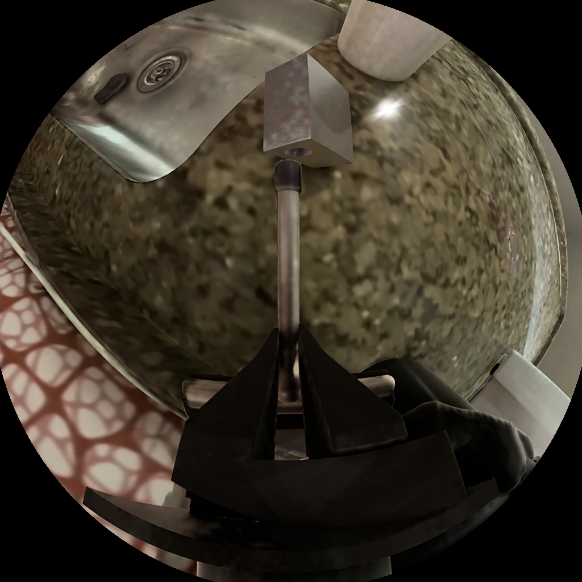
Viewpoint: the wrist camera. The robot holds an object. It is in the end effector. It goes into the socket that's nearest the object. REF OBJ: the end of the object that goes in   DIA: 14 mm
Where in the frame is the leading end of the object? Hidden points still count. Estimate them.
(288, 164)
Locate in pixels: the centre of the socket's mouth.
(298, 152)
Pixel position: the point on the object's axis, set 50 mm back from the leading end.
(288, 257)
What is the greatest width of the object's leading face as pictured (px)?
27 px
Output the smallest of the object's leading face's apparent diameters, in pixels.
12 px
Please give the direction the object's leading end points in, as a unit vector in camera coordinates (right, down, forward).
[0.00, -0.99, -0.13]
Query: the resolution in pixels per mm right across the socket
1.8
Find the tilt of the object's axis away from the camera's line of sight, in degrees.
62.8 deg
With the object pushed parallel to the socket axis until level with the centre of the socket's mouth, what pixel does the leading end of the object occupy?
(287, 149)
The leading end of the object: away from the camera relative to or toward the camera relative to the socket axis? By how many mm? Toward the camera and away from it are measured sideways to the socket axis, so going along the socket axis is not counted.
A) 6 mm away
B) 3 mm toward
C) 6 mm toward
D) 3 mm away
C
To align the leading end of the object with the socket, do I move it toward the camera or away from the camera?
away
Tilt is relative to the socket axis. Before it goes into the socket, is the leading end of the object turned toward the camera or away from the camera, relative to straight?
away
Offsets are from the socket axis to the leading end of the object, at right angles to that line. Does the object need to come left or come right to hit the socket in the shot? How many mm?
Right, 6 mm
